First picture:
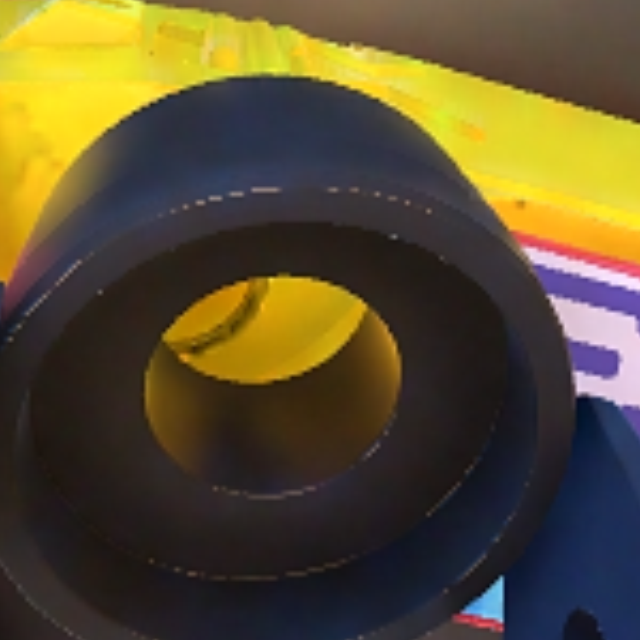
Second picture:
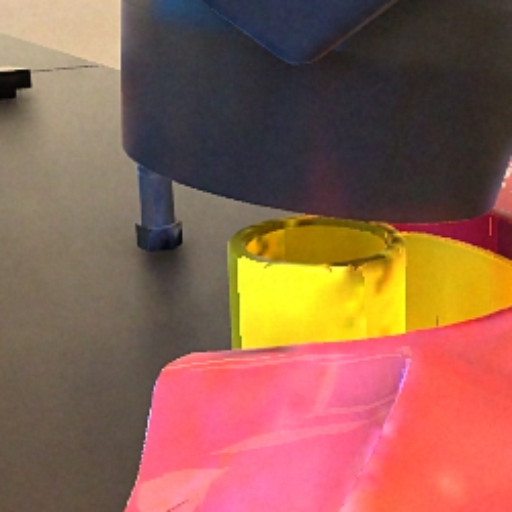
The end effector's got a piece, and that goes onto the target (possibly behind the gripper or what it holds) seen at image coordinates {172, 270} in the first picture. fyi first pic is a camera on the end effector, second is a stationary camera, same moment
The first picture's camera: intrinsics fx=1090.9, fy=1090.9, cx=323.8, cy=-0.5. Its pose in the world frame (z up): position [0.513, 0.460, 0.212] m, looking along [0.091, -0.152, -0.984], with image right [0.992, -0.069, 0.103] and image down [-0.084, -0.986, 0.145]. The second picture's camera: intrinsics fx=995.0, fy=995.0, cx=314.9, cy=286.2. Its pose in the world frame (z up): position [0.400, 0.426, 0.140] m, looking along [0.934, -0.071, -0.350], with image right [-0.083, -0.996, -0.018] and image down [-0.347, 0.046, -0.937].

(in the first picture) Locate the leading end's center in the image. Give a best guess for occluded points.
(260, 285)
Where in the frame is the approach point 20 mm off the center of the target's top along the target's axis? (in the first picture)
(164, 365)
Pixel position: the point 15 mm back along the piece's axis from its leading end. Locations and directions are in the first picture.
(274, 387)
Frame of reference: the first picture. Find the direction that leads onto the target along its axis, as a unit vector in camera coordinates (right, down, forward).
[-0.10, -0.14, 0.98]
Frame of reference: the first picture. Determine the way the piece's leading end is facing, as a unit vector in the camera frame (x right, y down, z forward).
[-0.13, -0.32, 0.94]
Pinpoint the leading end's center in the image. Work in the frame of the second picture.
(310, 169)
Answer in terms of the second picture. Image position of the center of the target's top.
(316, 238)
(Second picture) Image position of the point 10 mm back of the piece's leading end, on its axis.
(323, 84)
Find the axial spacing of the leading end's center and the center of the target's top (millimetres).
5.9
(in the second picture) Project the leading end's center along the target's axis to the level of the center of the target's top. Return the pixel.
(311, 217)
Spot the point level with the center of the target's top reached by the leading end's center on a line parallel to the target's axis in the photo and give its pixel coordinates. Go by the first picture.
(258, 262)
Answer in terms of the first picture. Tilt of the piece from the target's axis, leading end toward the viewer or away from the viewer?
Toward
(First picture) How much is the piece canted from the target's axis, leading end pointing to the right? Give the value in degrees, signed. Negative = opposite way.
-2
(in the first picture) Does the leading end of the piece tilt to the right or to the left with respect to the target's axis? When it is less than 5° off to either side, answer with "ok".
ok
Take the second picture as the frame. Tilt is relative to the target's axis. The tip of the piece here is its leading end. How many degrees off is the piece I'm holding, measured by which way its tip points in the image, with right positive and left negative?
-10°
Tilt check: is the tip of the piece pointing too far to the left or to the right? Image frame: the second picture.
left
